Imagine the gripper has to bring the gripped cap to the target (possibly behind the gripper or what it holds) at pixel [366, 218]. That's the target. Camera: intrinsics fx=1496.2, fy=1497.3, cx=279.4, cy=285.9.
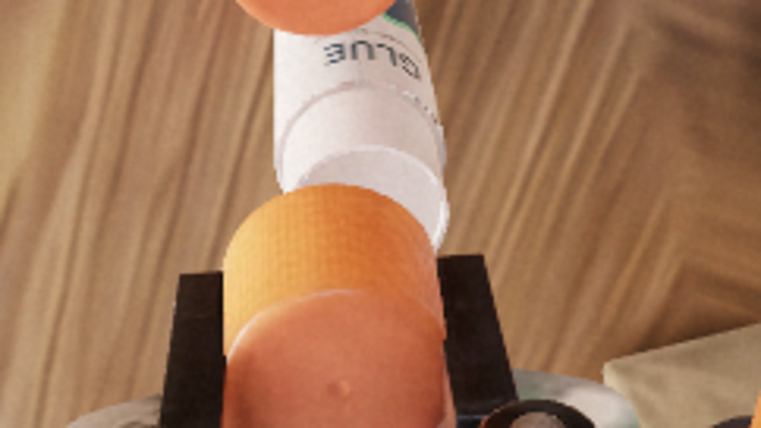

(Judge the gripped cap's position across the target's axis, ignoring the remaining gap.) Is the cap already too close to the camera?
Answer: Yes
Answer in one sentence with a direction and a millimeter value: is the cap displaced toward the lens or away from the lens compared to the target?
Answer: It is displaced 7 mm toward the lens.
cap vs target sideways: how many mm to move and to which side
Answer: 6 mm, right
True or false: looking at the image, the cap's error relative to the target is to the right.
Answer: False
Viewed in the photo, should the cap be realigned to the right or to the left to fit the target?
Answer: Right
